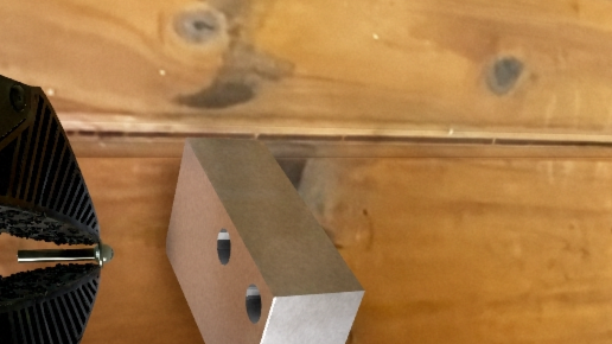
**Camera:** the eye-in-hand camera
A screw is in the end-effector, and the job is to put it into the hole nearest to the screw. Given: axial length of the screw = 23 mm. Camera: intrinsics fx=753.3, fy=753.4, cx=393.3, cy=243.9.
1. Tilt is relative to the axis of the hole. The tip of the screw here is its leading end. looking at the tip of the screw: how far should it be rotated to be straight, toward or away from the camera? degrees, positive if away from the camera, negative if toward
+12°
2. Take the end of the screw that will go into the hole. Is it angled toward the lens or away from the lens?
Toward the lens
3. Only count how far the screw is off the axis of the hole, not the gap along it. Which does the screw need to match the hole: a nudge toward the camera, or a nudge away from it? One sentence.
It needs a nudge away from the camera.
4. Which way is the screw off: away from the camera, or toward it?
toward
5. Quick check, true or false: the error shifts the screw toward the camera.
True
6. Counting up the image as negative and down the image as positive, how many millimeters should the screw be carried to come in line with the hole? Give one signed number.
-1 mm
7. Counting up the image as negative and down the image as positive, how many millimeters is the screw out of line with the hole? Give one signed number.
+1 mm
